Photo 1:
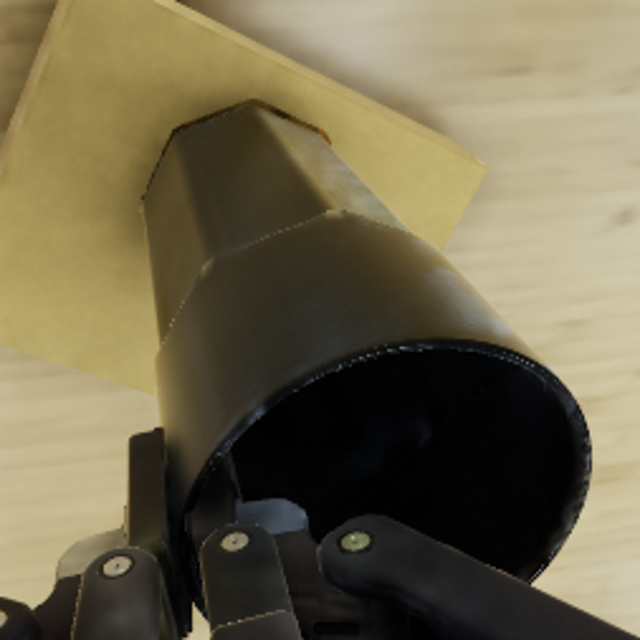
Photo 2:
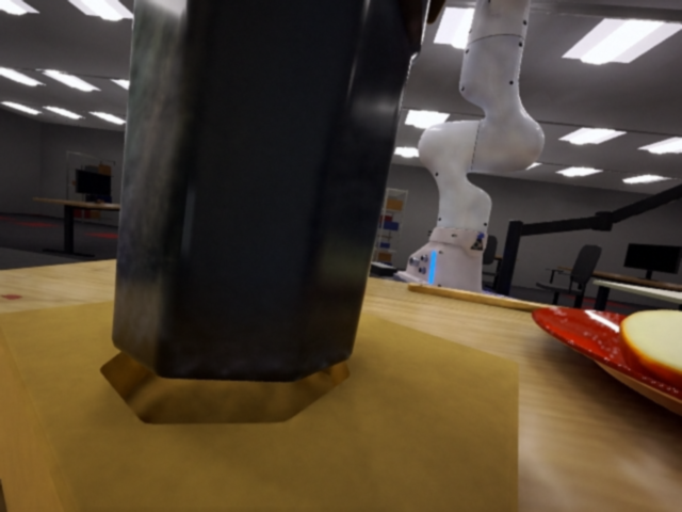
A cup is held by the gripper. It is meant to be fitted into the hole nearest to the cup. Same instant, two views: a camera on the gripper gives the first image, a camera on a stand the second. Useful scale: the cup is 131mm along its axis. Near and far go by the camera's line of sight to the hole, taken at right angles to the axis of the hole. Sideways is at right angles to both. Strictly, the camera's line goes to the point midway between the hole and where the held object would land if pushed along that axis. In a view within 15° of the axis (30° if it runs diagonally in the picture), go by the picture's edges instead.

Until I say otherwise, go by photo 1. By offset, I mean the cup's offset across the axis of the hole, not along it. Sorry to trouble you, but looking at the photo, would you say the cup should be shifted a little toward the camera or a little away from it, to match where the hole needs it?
away
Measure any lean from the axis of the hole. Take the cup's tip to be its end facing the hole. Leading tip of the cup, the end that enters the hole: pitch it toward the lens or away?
Away
